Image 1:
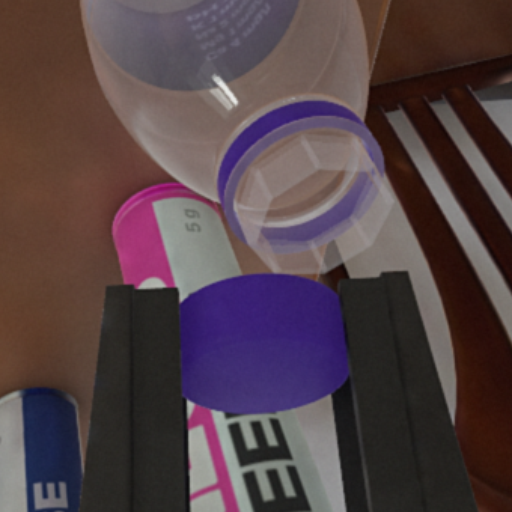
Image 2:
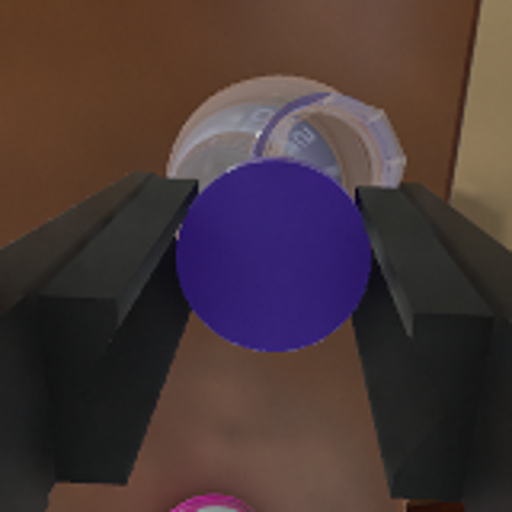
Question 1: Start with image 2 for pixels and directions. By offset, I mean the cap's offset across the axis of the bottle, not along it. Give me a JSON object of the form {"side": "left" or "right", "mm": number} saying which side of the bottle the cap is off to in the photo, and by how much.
{"side": "left", "mm": 14.1}
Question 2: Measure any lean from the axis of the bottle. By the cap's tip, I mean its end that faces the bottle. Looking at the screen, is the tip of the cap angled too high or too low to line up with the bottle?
Too high
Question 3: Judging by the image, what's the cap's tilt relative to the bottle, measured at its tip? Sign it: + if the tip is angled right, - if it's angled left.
12°
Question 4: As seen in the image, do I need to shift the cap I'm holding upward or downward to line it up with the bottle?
upward
